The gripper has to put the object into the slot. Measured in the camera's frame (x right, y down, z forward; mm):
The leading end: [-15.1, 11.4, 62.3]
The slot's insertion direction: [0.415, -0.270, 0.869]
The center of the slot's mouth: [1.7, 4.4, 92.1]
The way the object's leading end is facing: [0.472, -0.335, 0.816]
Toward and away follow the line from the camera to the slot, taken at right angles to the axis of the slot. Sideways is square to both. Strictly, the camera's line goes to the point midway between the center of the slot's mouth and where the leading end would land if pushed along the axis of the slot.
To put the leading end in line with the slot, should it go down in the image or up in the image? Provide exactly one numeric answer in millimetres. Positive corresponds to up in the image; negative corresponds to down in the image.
-3
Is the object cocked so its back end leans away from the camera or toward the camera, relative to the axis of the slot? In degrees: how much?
Away, 6°
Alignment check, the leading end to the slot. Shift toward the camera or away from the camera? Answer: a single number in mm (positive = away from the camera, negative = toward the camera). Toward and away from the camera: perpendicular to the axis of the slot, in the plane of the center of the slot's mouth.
-1
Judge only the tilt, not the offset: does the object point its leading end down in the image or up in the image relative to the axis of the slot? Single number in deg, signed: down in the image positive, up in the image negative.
-1
